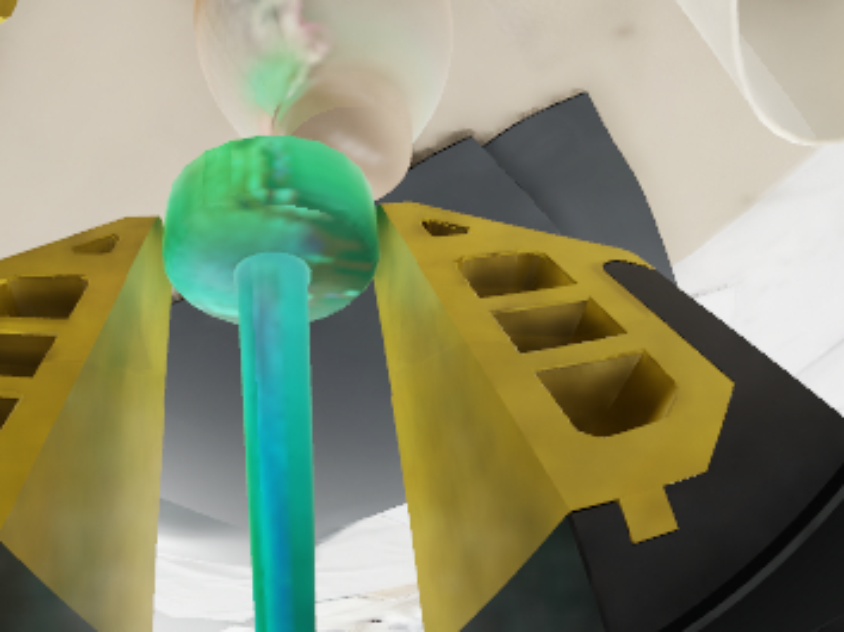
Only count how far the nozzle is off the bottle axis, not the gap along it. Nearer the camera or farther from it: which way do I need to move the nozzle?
Farther from it.

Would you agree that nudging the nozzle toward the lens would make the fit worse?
Yes

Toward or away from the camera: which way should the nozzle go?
Away from the camera

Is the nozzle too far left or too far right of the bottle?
left

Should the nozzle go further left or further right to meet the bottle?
right

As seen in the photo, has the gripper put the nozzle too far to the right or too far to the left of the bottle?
It has put it too far to the left.

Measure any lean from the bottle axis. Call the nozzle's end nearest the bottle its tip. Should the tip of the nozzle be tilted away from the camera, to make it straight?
Yes

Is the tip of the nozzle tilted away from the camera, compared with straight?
No
